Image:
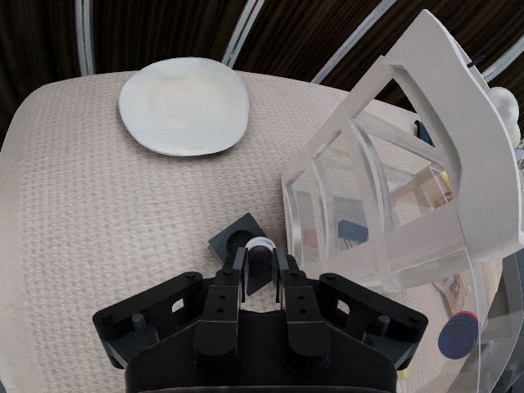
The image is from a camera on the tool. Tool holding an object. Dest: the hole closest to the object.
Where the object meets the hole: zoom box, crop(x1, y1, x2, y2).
crop(200, 180, 330, 310)
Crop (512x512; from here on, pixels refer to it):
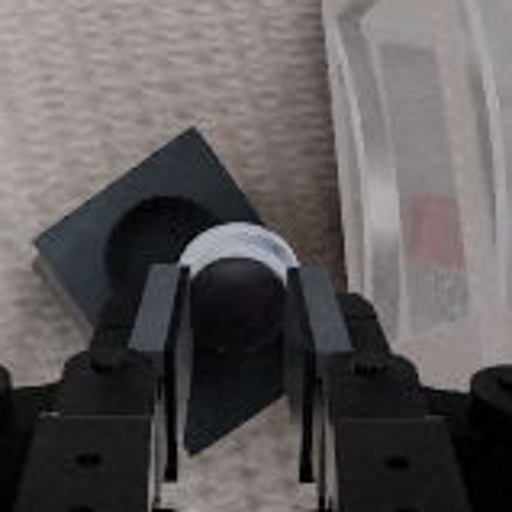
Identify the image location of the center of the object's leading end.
[238, 277]
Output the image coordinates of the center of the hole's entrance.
[168, 261]
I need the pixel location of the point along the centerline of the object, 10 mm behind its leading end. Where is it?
[238, 303]
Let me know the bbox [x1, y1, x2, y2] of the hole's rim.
[103, 196, 233, 324]
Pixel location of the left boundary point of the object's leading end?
[176, 277]
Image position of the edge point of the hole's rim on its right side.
[233, 261]
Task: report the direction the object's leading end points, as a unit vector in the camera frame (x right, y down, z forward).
[-0.01, -0.23, 0.97]
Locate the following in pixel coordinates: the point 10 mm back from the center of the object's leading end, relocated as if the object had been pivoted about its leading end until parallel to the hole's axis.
[239, 284]
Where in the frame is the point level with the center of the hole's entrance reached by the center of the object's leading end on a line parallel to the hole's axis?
[237, 271]
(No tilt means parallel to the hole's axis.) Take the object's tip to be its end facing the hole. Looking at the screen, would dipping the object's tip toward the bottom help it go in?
Yes
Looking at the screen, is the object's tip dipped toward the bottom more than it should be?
No
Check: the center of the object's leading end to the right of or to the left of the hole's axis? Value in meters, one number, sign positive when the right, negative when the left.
+0.014
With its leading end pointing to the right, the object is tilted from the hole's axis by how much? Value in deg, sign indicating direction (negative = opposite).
+0.3
